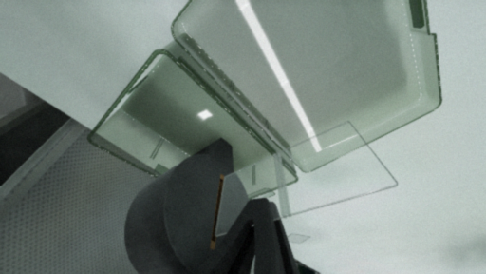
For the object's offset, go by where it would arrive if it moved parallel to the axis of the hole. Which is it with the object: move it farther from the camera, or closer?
Move it farther from the camera, 5.8 mm.
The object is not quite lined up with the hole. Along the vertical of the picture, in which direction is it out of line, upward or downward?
Upward
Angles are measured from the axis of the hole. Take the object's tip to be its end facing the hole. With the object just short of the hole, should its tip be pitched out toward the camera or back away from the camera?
Back away from the camera
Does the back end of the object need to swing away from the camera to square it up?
No
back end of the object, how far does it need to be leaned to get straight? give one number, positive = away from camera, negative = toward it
-4°
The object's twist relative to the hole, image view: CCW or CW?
CW
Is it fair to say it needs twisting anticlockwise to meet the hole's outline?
Yes
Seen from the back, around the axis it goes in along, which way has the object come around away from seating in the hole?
Clockwise
